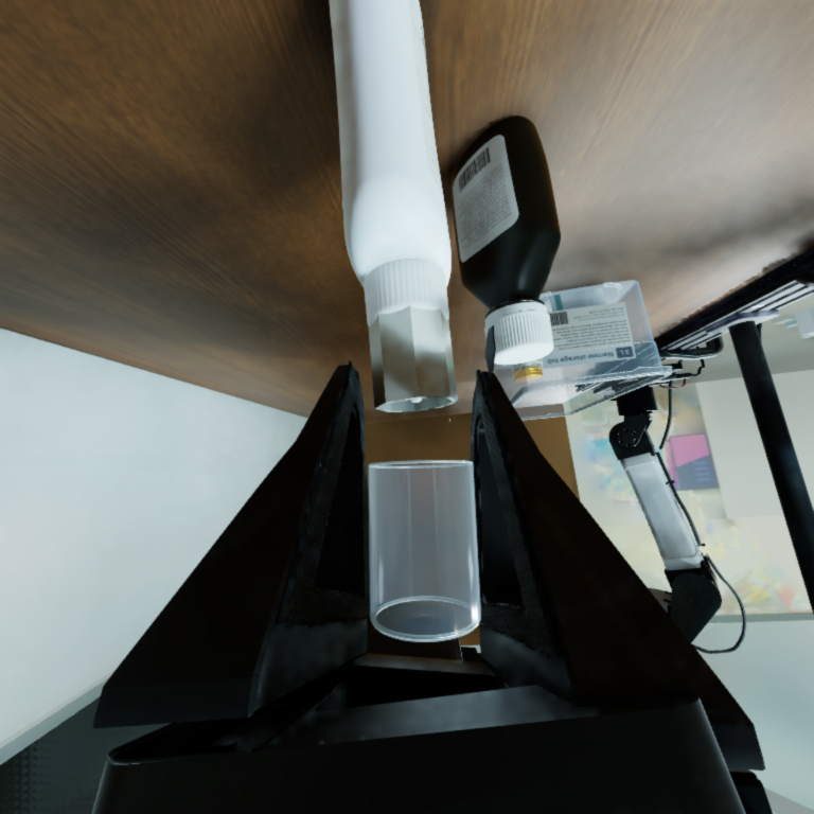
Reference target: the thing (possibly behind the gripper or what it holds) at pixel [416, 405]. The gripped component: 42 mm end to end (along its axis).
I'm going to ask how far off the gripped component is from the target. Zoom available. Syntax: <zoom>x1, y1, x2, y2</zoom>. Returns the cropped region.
<zoom>280, 220, 660, 600</zoom>
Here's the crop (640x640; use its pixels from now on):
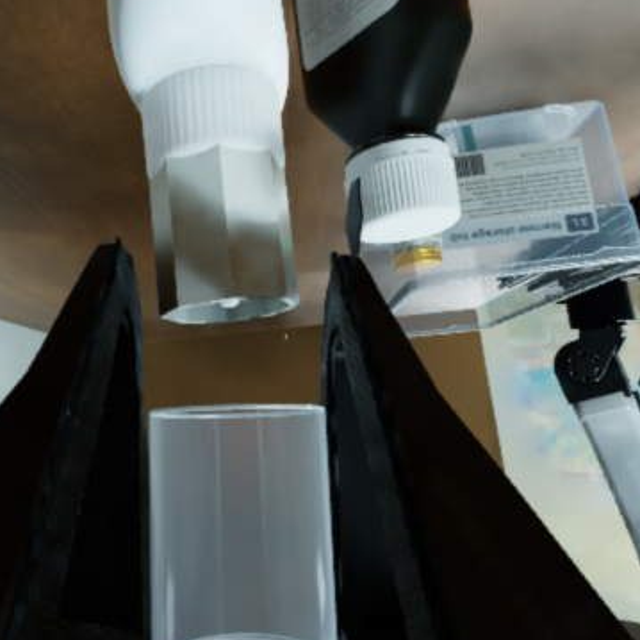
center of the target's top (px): (230, 311)
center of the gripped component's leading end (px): (236, 409)
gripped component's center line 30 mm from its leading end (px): (242, 592)
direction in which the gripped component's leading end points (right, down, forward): [-0.02, -0.98, 0.22]
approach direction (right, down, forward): [-0.09, -0.98, 0.16]
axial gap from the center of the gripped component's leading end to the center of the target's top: 18 mm
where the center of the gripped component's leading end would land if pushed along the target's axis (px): (226, 311)
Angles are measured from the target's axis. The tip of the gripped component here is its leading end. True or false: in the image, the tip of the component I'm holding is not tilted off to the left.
True
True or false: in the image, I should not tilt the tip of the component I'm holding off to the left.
False
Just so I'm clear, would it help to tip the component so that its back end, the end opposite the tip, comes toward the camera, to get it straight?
No
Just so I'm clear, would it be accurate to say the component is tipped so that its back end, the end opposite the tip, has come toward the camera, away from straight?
Yes
